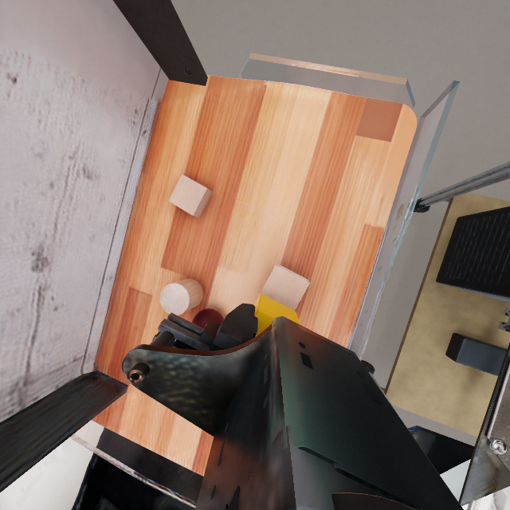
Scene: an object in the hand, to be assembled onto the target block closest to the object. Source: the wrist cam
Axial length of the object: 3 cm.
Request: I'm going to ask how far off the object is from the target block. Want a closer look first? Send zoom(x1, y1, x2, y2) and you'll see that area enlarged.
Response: zoom(150, 200, 350, 400)
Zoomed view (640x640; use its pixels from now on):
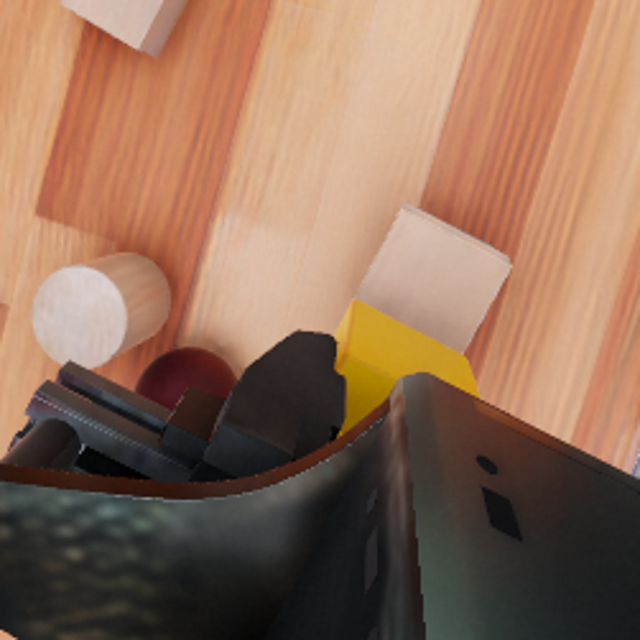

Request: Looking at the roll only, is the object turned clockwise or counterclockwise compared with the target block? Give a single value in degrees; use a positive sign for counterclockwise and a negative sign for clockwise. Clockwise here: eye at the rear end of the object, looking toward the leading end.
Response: -1

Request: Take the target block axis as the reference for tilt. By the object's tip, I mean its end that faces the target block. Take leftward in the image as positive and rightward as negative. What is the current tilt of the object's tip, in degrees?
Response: 8°

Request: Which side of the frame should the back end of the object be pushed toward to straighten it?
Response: Left

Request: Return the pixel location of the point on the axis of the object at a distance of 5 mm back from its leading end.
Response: (379, 394)

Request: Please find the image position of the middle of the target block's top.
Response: (396, 347)

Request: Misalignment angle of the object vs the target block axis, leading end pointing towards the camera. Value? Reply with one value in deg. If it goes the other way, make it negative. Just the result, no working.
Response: +5

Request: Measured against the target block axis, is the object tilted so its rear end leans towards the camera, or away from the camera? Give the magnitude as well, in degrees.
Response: 5° away

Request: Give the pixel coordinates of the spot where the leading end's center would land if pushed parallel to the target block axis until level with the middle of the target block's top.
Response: (386, 363)

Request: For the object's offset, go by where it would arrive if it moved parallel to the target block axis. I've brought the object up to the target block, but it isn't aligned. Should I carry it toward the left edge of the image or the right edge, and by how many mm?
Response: The right edge, 1 mm

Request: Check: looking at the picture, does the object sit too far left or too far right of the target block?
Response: Too far left

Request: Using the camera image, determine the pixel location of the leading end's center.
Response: (379, 383)

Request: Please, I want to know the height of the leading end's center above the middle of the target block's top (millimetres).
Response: 15

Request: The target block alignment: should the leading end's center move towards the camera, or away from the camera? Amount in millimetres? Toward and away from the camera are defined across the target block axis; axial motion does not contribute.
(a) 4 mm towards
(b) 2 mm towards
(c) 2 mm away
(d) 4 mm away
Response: a

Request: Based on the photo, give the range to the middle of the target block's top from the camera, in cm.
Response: 16.6 cm
